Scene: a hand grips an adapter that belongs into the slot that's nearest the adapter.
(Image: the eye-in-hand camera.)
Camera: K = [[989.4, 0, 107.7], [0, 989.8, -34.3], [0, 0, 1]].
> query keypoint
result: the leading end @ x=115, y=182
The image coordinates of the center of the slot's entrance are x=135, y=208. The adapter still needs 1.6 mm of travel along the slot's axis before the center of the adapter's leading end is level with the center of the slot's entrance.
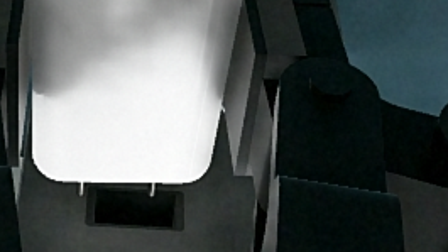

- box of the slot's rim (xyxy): [92, 189, 176, 227]
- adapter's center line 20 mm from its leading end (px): x=122, y=112
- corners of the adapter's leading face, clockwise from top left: x=76, y=167, x=153, y=168, x=155, y=198, x=76, y=197
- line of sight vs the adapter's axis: 35.3°
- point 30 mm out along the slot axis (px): x=144, y=100
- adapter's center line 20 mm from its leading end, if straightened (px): x=119, y=112
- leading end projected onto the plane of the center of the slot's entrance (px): x=115, y=187
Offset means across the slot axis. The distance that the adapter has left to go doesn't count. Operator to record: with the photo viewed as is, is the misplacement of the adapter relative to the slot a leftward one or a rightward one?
Leftward
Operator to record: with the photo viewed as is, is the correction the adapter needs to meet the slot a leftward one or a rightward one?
Rightward
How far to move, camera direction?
4.0 mm toward the camera.
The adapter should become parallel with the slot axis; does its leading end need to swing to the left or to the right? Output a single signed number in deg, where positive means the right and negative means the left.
+1.1
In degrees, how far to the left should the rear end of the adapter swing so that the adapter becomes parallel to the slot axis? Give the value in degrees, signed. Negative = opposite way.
+1.1
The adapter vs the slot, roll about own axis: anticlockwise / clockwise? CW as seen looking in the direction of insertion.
anticlockwise
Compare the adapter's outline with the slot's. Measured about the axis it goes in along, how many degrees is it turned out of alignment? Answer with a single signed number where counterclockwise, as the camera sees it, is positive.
+3.8 degrees
